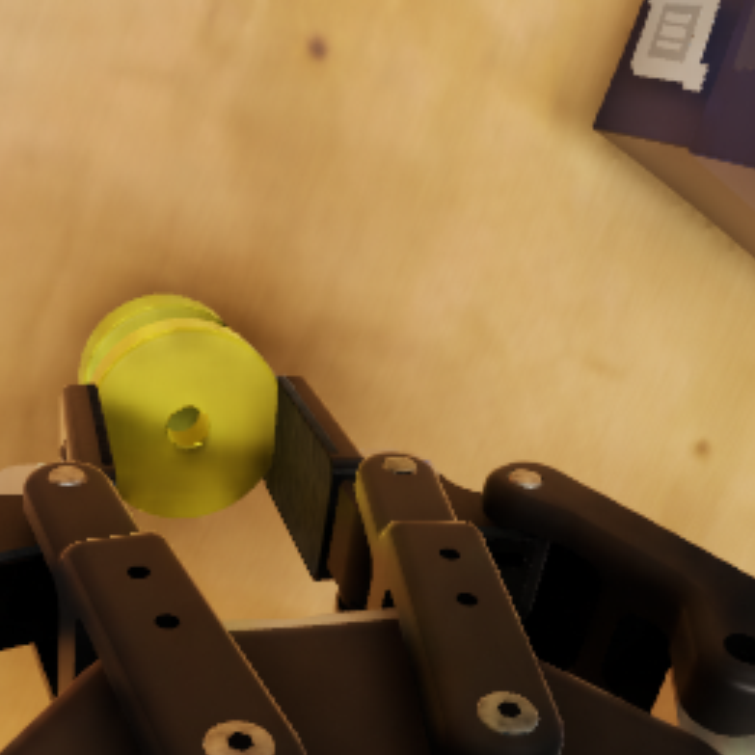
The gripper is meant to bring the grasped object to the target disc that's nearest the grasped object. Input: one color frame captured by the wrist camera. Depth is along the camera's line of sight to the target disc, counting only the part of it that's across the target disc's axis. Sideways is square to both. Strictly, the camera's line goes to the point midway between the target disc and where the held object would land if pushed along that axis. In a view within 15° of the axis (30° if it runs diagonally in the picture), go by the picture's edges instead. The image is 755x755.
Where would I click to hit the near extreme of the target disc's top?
(126, 316)
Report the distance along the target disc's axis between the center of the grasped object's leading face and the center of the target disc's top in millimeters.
21.7 mm
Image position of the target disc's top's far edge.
(205, 451)
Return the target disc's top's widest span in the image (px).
168
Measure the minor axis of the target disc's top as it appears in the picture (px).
154
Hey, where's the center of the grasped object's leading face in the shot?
(179, 411)
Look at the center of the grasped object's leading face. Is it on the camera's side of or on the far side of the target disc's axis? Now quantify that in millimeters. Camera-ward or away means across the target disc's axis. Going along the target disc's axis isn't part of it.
3.6 mm to the camera's side
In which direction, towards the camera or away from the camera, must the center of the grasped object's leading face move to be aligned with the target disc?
Away
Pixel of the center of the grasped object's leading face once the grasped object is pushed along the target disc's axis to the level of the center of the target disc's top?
(157, 373)
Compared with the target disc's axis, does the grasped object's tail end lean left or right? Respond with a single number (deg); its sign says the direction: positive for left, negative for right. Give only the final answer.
0
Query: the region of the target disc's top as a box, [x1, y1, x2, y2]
[84, 304, 247, 462]
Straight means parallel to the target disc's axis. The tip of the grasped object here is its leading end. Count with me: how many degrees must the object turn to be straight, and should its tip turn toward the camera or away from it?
5 degrees, toward the camera.
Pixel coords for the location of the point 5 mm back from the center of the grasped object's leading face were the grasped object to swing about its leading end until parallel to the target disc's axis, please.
(185, 422)
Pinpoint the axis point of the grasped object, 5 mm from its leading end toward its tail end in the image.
(183, 420)
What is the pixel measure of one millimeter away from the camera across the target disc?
4.3
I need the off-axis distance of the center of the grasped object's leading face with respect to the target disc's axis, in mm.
3.7
